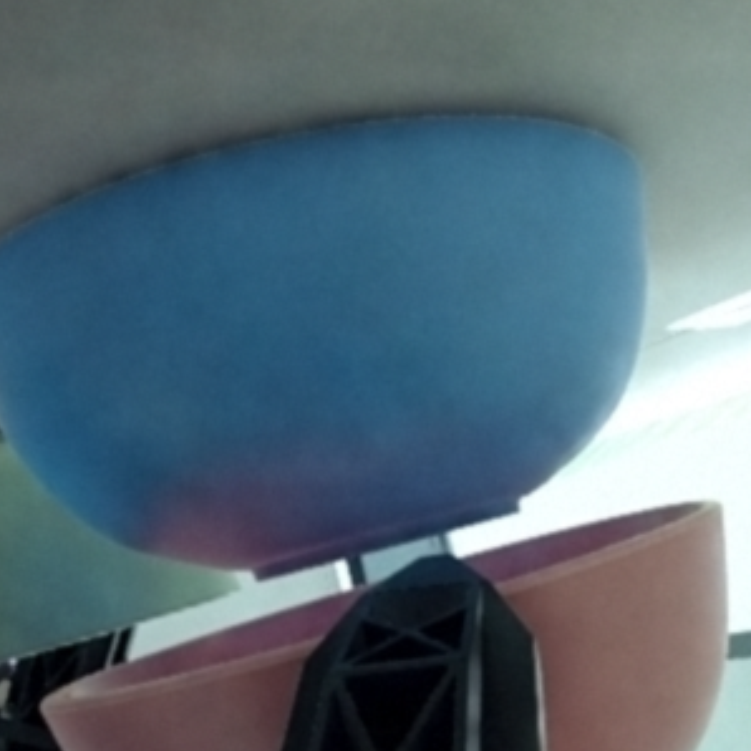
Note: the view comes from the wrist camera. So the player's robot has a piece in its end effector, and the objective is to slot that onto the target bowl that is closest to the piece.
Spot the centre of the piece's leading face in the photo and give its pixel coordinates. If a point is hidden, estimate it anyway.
[398, 587]
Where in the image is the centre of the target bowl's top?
[391, 547]
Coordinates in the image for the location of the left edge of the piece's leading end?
[57, 688]
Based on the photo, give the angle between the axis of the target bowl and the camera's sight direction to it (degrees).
90°
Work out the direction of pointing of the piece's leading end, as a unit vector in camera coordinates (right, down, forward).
[-0.27, -0.96, 0.04]
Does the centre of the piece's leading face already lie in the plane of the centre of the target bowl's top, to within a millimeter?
no
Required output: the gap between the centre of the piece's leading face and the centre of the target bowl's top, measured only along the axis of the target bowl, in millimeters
8.2 mm
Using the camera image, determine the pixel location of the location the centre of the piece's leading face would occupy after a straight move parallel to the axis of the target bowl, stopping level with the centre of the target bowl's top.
[388, 548]
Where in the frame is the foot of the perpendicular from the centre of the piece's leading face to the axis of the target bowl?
[402, 587]
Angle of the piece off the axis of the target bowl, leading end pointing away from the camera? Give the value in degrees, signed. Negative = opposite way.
-1
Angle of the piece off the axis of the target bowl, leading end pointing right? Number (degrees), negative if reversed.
-1
